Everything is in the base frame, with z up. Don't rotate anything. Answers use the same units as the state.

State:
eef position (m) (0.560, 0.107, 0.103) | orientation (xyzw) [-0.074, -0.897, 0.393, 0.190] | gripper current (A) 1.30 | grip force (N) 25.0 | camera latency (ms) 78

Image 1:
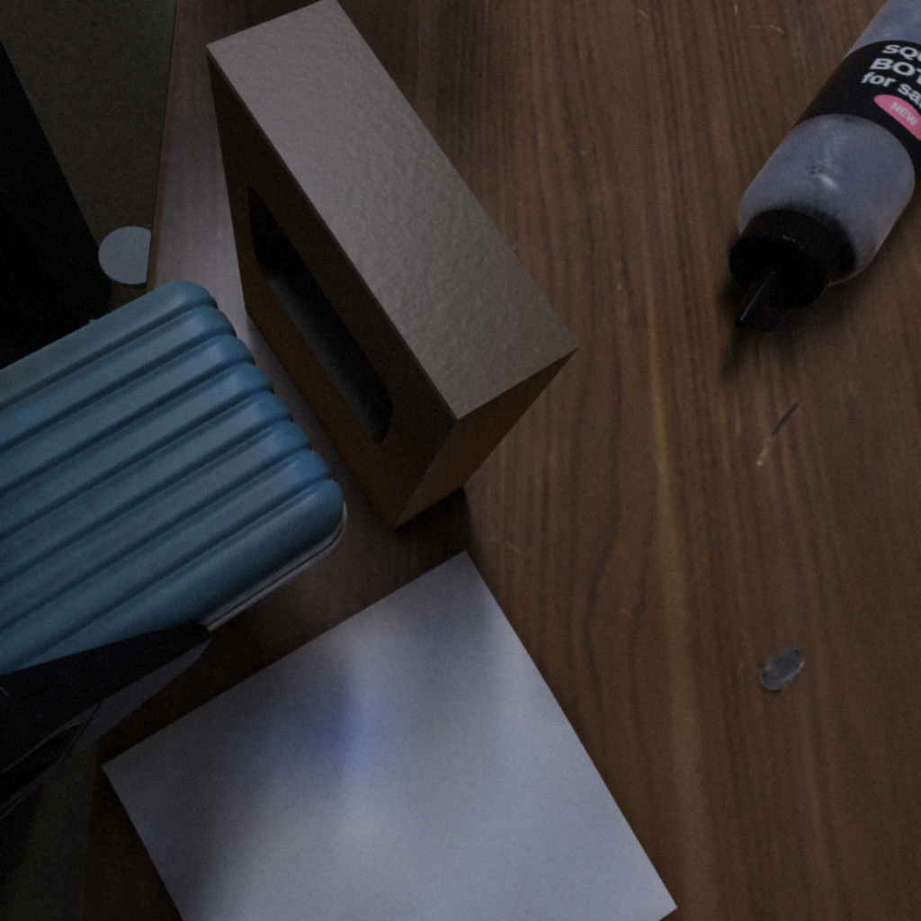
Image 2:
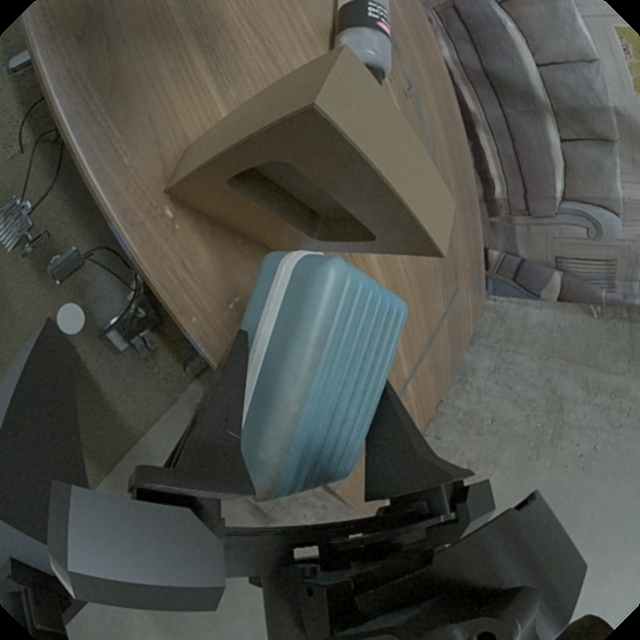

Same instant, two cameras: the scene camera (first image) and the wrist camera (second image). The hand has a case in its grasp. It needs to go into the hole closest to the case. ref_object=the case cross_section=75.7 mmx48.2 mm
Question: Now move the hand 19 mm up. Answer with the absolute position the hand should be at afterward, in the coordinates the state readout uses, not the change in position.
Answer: (0.560, 0.107, 0.122)
